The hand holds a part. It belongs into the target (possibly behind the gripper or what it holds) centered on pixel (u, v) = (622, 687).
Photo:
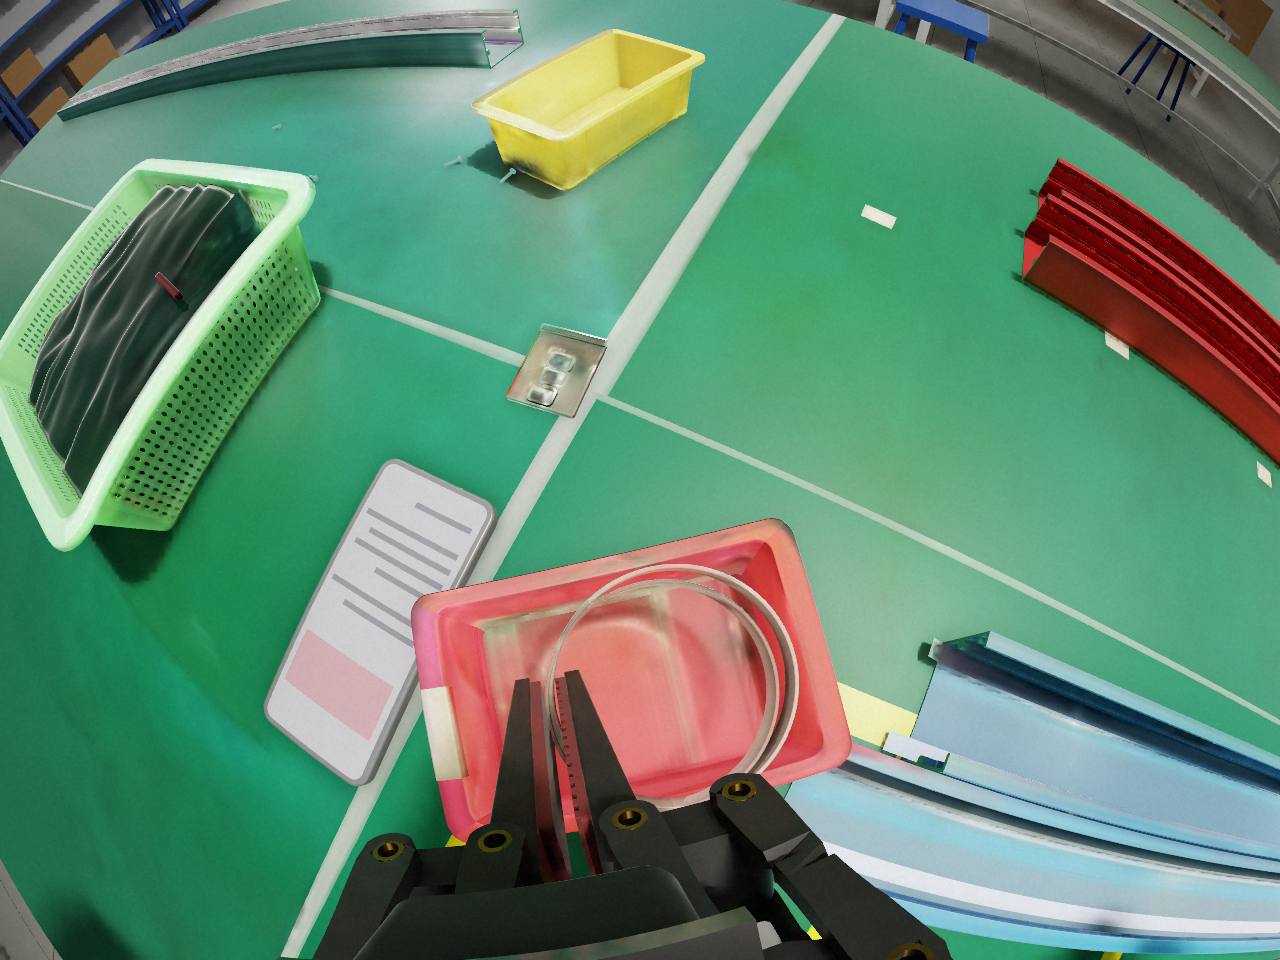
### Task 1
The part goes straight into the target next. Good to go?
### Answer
No. Swing the part's tail end 9° left and 6° up in the image, pivoting on its leading end. Shift the part 14.7 mm left. Then push it straight in.
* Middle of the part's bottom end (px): [664, 691]
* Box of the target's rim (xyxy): [432, 535, 827, 827]
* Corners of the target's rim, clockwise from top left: [432, 609], [768, 535], [827, 752], [472, 827]
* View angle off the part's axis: 11°
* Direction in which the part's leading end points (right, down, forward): [-0.12, 0.26, 0.96]
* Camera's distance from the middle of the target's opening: 20.2 cm
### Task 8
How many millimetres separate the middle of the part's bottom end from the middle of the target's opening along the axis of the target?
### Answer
Hard to tell when looking along the axis: probably 4 to 25 mm. A look from the side would help.
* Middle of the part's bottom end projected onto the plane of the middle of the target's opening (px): [664, 691]
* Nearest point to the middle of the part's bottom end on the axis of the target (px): [618, 687]
